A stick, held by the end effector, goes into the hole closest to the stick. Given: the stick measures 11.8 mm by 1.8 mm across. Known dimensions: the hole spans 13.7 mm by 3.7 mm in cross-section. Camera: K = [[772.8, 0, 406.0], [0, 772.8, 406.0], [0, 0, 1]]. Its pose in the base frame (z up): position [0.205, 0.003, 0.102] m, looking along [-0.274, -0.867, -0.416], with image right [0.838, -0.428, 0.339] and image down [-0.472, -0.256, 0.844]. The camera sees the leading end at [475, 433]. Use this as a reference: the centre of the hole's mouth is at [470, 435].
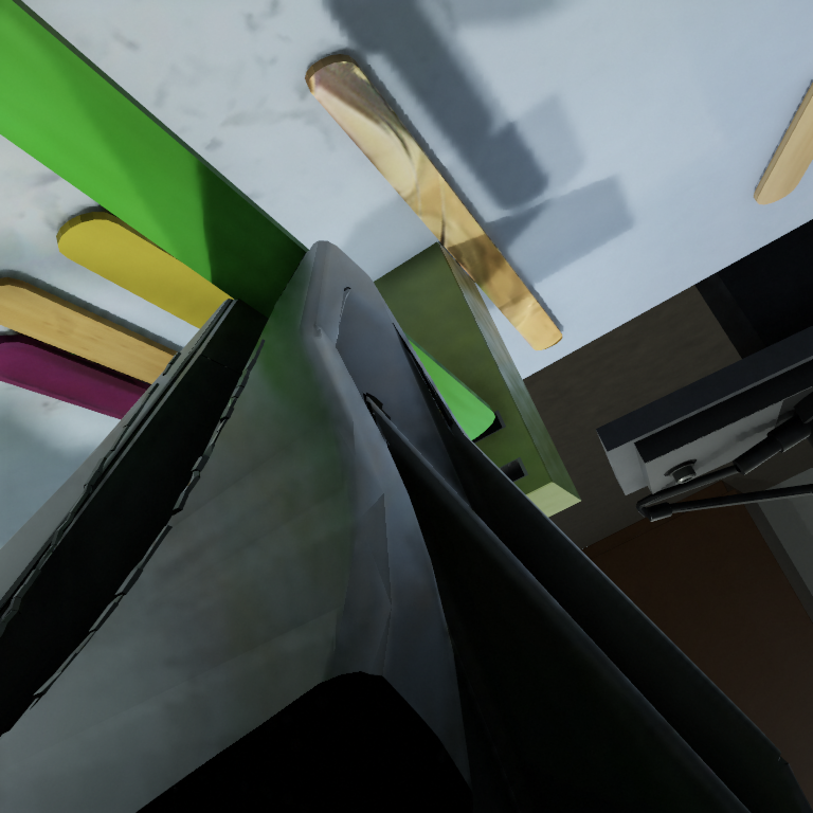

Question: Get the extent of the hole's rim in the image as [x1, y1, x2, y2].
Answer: [438, 412, 502, 458]
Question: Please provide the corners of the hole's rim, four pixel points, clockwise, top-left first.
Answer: [438, 443], [495, 412], [502, 427], [445, 458]
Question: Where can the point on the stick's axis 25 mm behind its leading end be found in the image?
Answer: [421, 390]
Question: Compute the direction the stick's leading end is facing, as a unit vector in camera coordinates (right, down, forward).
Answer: [0.44, 0.32, 0.84]
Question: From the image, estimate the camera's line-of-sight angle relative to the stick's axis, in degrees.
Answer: 28°
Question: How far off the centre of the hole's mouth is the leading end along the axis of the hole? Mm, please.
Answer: 4.5 mm
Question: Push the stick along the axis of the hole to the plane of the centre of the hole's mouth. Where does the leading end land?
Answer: [483, 438]
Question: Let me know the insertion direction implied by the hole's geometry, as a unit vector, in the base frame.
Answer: [0.00, -1.00, 0.00]
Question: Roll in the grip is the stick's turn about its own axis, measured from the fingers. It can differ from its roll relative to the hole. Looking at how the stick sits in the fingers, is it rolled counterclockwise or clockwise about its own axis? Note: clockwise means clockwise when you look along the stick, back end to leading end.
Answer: counterclockwise
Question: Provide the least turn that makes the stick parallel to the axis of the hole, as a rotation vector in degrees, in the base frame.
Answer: [4, 0, 0]
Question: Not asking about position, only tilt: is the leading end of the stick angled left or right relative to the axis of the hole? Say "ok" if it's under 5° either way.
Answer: ok
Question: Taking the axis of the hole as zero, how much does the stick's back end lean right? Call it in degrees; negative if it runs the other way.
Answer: -1
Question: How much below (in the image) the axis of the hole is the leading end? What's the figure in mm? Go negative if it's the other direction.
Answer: 0.9
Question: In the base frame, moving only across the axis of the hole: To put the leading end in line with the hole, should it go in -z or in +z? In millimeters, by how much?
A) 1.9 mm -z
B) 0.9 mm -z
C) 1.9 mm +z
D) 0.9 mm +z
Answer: A
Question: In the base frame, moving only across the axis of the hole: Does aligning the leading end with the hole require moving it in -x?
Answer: yes
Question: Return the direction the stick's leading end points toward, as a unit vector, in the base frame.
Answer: [-0.01, -1.00, 0.07]
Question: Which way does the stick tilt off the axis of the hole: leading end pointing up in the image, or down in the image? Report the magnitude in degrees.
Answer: down, 4°
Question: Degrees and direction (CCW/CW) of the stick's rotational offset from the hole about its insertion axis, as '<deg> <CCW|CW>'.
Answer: 7 CCW
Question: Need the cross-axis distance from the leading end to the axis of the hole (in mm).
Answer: 2.9 mm
